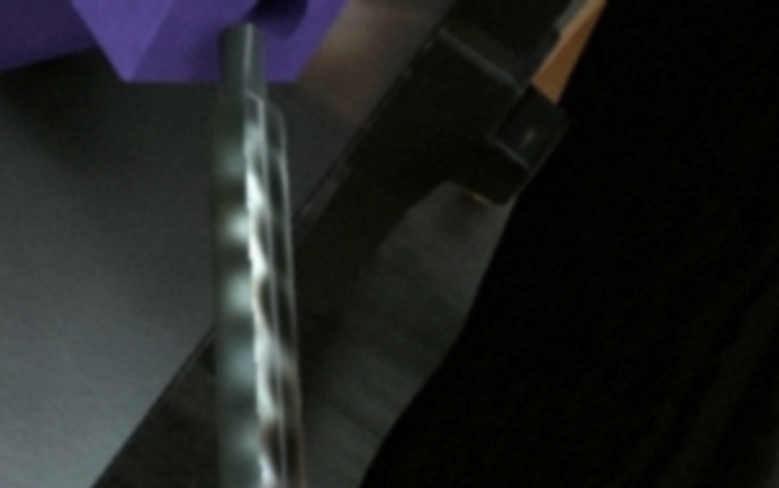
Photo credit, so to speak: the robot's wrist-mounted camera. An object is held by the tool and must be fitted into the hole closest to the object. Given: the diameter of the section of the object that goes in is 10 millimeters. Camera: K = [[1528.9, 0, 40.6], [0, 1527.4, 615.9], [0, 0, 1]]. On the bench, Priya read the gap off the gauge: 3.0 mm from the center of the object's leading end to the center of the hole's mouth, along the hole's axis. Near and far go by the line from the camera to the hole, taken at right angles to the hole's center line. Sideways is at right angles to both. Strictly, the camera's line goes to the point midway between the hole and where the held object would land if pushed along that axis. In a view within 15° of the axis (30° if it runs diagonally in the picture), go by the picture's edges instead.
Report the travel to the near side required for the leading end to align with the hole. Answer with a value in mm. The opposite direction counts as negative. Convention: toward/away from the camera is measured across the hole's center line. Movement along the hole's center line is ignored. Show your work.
Leading end at (239, 37), hole at (270, 23)
Gap along the axis ≈ 3.0 mm
Pushed straight in, it lands at (228, 21)
Its miss has a component of 27.4 px to the near side
Scale that way ≈ 4.23 px/mm
Offset = 27.4 / 4.23 = 6.5 mm
=> -6.5

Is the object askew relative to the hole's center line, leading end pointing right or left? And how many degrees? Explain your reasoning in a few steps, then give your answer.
Leading end at (239, 37)
50 mm back along its center line: (256, 383)
If it were straight, that would be at (443, 326)
The difference has a component of 182.8 px left
At about 8.46 px/mm, that's 182.8 / 8.46 = 21.6 mm
Its tail end leans asin(21.6 / 50) = 26° that way, so its leading end points right
=> 26 deg right

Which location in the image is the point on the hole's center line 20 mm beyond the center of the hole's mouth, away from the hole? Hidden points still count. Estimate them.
(346, 129)

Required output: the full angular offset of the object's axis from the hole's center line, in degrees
27
